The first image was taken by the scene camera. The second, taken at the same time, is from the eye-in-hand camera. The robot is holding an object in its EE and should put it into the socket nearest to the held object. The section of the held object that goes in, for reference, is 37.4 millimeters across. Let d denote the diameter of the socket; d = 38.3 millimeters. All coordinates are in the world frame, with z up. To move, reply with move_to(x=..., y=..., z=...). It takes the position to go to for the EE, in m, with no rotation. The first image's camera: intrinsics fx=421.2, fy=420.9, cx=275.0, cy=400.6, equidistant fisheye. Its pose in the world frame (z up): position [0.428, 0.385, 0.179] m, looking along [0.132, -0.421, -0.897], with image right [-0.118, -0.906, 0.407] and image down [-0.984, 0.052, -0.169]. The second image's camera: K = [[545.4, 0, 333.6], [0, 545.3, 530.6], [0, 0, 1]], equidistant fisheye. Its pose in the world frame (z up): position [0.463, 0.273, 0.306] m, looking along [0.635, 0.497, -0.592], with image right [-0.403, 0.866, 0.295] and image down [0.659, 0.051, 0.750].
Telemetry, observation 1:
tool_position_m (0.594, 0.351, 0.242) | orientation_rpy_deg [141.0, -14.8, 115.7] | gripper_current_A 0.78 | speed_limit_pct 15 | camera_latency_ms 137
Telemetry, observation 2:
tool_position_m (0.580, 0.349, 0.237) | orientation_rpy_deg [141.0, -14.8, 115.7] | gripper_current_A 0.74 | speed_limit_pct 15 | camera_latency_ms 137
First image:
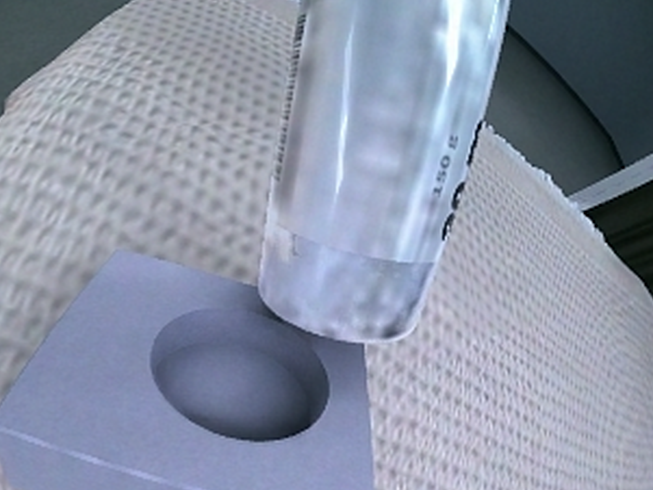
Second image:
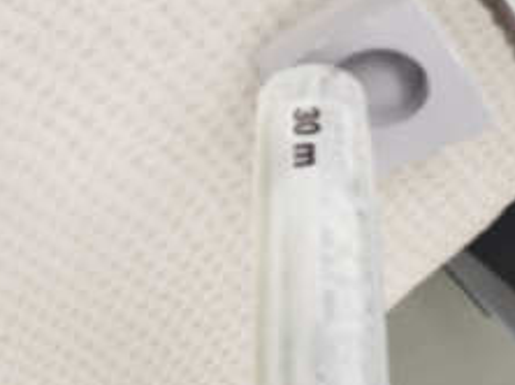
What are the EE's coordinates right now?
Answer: (0.580, 0.349, 0.237)
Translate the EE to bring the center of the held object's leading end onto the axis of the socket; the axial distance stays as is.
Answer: move_to(x=0.572, y=0.372, z=0.242)
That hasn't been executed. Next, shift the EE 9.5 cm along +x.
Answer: move_to(x=0.675, y=0.349, z=0.237)
